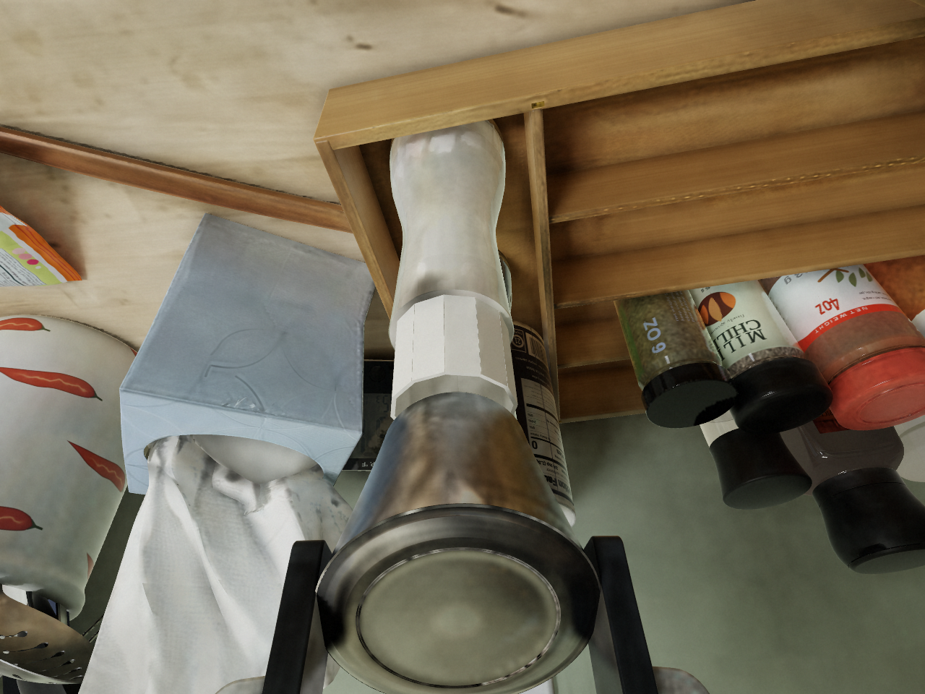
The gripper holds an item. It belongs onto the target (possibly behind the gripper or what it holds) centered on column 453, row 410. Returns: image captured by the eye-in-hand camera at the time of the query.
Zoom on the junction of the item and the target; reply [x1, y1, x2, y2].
[170, 194, 670, 694]
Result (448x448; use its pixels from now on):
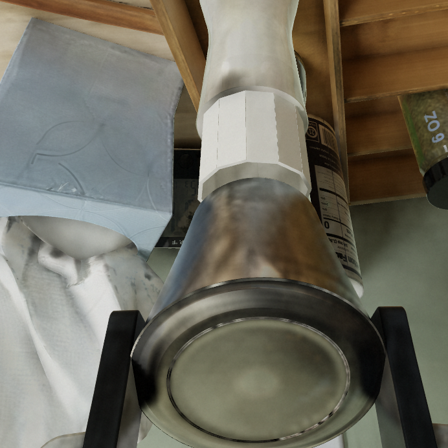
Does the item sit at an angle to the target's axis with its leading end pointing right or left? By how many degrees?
0 degrees
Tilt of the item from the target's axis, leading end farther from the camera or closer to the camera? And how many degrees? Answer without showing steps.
Farther, 25 degrees
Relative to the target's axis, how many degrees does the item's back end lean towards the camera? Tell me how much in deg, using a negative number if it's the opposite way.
25
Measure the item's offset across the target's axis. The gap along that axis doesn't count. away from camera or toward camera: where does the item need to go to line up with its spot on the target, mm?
toward camera, 8.1 mm
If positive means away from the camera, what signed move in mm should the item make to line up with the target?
-8.1 mm
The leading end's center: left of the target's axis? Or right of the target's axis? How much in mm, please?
0.0 mm
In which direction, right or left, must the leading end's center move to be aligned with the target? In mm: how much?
0.0 mm
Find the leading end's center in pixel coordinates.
[255, 233]
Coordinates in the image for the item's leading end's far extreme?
[257, 283]
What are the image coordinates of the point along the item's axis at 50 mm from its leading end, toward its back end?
[258, 347]
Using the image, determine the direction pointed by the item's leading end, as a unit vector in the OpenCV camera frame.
[-0.03, -0.42, 0.91]
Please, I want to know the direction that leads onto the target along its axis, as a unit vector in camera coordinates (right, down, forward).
[-0.04, -0.76, 0.65]
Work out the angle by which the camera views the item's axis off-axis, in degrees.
37 degrees
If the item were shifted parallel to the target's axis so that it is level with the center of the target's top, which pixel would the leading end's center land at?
[254, 205]
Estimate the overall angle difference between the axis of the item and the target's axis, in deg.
25 degrees
